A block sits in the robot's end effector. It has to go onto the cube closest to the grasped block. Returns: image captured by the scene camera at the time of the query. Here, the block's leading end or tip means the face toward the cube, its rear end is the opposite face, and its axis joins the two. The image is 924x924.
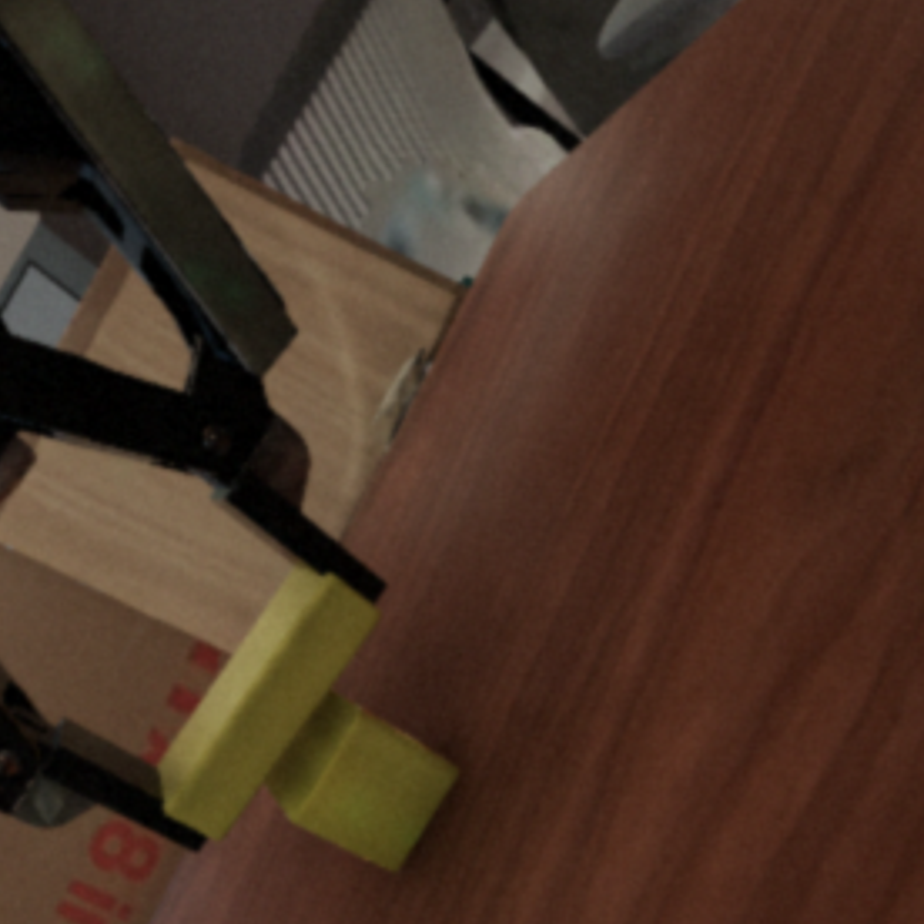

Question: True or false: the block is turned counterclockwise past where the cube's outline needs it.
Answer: False
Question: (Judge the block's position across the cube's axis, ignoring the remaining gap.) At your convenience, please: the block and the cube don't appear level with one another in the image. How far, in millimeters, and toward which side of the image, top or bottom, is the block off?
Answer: Toward the top, 5 mm
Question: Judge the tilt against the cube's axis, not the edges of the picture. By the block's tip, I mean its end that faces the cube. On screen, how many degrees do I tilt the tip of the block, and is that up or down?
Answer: 4°, up
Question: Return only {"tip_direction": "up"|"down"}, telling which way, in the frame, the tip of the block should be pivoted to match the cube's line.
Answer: {"tip_direction": "up"}
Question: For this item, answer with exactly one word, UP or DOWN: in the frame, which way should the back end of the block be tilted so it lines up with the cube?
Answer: DOWN
